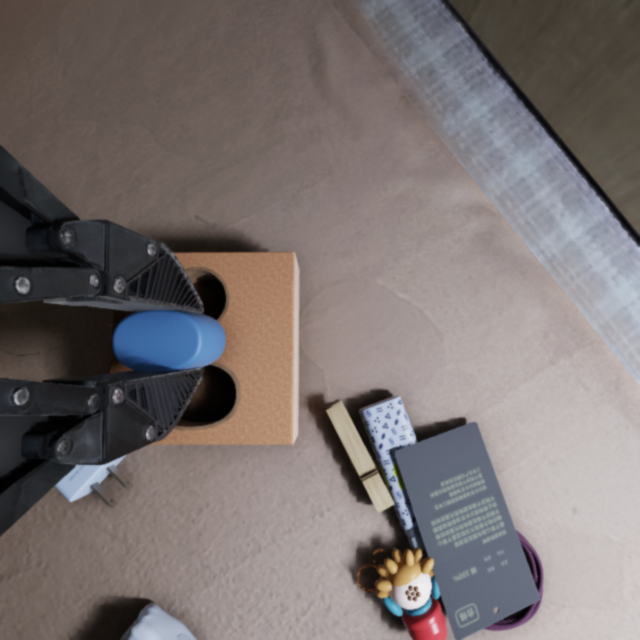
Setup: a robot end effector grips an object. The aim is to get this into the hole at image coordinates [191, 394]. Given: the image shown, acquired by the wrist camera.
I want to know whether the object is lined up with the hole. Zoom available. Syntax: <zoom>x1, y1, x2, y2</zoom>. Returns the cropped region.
<zoom>10, 160, 270, 420</zoom>
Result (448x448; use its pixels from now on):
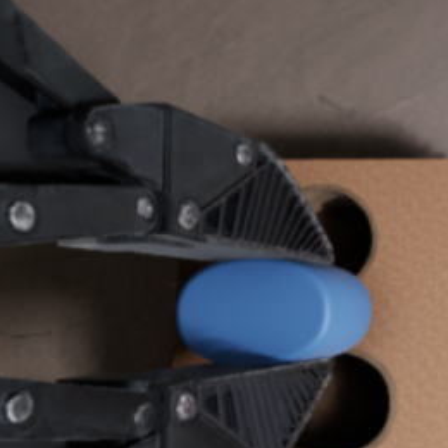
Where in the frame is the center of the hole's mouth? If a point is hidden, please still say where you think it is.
x=313, y=404
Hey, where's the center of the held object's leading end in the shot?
x=301, y=311
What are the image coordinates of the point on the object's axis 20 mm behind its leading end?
x=273, y=311
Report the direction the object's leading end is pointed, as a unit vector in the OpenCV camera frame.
[0.04, 0.05, 1.00]
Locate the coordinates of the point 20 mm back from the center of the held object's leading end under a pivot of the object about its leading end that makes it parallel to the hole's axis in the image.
x=275, y=304
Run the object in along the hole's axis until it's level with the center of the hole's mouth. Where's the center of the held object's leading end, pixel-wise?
x=306, y=312
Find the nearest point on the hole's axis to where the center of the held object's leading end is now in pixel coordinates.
x=308, y=405
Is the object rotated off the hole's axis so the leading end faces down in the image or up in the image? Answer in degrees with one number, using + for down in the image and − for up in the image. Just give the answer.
-5
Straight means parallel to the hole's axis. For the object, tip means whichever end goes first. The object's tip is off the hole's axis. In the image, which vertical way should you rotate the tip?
Down
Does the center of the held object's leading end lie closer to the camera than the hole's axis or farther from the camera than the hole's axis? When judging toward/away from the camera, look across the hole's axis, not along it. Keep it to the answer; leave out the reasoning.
Farther
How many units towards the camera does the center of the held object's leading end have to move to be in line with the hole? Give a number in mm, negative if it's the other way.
5.0
